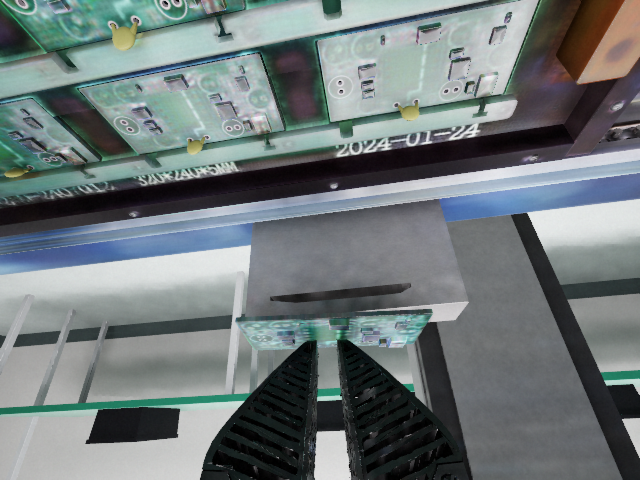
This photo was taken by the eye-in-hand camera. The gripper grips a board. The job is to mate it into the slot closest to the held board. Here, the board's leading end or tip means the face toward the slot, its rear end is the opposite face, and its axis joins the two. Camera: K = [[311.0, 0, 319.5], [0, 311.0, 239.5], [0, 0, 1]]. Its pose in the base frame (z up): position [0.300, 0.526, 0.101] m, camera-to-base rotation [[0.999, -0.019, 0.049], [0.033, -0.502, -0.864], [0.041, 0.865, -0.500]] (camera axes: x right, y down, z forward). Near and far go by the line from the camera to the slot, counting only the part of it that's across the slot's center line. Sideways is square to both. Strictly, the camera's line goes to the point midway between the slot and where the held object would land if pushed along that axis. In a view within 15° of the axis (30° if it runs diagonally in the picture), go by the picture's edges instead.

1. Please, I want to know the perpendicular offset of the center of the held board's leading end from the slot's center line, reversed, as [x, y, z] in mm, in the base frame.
[3.0, 0.6, -25.3]
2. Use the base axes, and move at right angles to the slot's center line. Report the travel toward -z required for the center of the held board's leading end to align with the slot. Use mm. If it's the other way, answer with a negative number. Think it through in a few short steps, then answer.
Move to the right ≈ 11.6 mm, along [0.92, 0.19, -0.35]
Move away from the viewer ≈ 22.7 mm, along [-0.34, -0.07, -0.94]
z: 11.6 × -0.35 + 22.7 × -0.94 = -25.4 mm
Final answer: 25.4
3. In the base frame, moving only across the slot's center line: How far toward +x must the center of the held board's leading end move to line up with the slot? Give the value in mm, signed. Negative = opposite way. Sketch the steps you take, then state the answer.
Move to the right ≈ 11.6 mm, along [0.92, 0.19, -0.35]
Move away from the viewer ≈ 22.7 mm, along [-0.34, -0.07, -0.94]
x: 11.6 × 0.92 + 22.7 × -0.34 = 3.0 mm
Final answer: 3.0
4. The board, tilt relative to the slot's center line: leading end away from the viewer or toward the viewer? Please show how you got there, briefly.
Leading end at (333, 347)
30 mm back along its center line: (333, 319)
If it were straight, that would be at (322, 330)
The difference has a component of 4.7 px away from the viewer
At about 2.94 px/mm, that's 4.7 / 2.94 = 1.6 mm
Its rear end leans asin(1.6 / 30) = 3° that way, so its leading end points toward the viewer
Final answer: Toward
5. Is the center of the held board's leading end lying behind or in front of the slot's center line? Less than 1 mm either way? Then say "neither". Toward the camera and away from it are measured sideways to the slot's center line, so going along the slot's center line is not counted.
In front
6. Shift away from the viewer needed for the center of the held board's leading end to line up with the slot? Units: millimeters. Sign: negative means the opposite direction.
22.7
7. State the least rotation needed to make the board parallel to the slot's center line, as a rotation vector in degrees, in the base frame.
[6, 1, 8]
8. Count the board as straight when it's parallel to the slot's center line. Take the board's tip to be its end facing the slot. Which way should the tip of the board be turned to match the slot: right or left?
Right
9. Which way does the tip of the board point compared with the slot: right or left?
Left
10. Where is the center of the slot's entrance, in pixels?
(338, 294)
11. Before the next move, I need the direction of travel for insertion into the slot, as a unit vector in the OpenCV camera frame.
[0.17, 0.49, 0.86]
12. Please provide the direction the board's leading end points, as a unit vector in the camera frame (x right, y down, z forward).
[0.04, 0.59, 0.81]
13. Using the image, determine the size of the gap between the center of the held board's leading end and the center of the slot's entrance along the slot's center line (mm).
7.0
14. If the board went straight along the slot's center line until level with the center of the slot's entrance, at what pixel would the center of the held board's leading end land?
(336, 350)
